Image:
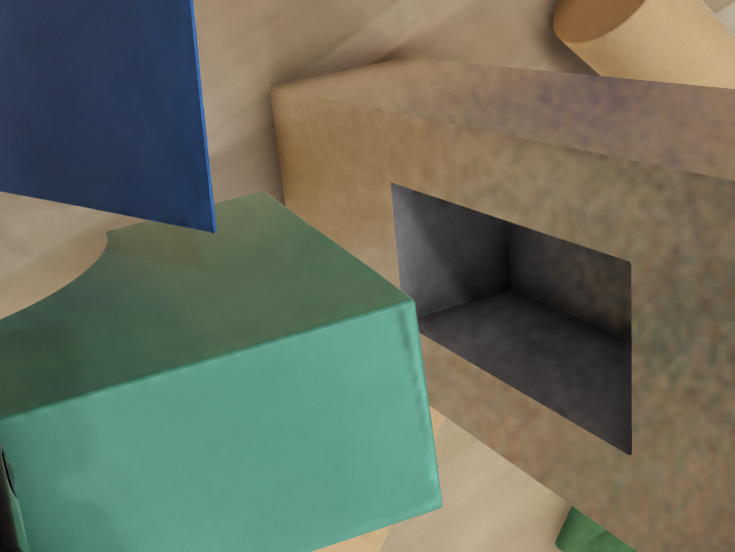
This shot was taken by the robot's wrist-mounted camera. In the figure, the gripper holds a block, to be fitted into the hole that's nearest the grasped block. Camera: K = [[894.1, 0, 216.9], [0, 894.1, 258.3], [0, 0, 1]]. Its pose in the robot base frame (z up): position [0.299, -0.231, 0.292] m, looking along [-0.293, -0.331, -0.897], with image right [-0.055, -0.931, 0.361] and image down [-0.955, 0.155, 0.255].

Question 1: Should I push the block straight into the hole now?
Not yet. Tilt the block's back end 7 degrees towards the camera, pivoting on its leading end. Move the block 5.2 mm down in the image and 15.2 mm away from the camera. Then guide it straight in.
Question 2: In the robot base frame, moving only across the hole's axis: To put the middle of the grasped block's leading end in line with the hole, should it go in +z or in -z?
-z
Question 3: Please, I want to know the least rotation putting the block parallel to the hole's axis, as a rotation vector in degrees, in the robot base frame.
[7, 1, -2]
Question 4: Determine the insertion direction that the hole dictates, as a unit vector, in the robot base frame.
[0.11, -0.99, 0.00]
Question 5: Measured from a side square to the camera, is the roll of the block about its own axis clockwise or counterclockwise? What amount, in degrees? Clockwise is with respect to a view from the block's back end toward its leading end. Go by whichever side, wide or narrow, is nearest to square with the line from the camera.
26 degrees clockwise
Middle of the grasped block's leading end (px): (340, 321)
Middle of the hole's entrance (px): (493, 299)
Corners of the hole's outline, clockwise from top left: (390, 181), (631, 262), (631, 456), (403, 323)
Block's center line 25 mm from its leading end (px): (216, 357)
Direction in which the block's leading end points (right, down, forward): [0.95, -0.26, 0.17]
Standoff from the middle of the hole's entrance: 43.1 mm
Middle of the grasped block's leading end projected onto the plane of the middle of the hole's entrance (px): (525, 263)
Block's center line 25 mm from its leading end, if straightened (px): (220, 359)
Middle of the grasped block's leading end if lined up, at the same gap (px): (320, 355)
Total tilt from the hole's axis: 7 degrees
